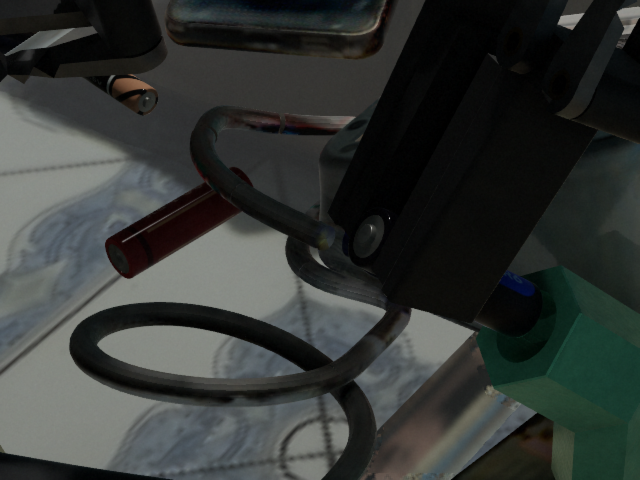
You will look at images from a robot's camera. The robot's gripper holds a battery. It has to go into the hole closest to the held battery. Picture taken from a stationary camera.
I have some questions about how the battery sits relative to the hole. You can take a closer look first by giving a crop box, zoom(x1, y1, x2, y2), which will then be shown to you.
zoom(440, 250, 610, 420)
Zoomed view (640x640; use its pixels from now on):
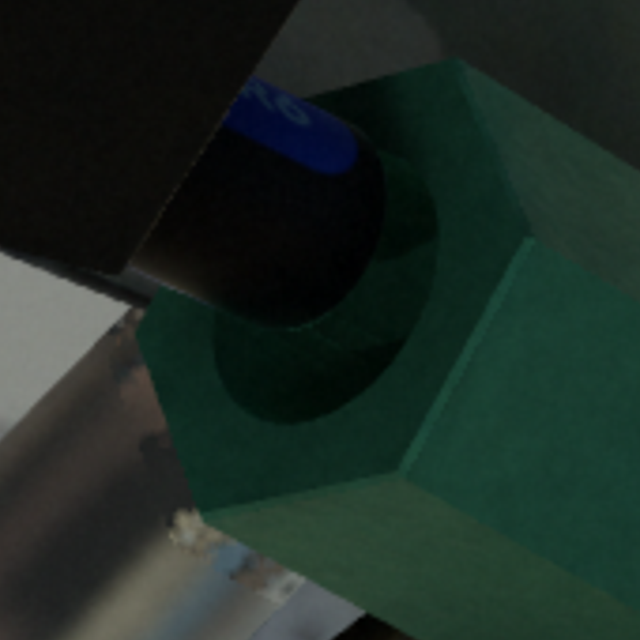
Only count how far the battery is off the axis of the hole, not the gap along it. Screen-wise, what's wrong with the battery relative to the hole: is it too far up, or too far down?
It's too far up on the screen.
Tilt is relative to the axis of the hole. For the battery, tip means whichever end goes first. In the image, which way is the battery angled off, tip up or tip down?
Tip up
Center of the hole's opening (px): (324, 285)
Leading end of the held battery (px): (310, 229)
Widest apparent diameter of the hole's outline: 298 px
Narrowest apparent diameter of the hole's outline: 195 px
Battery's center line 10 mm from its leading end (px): (198, 174)
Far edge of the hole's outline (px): (241, 236)
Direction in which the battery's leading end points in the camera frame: [0.75, 0.36, 0.55]
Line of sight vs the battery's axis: 49 deg
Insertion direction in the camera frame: [0.73, 0.41, 0.55]
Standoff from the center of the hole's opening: 2.5 mm
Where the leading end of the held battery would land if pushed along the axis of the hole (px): (337, 245)
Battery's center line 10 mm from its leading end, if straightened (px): (202, 165)
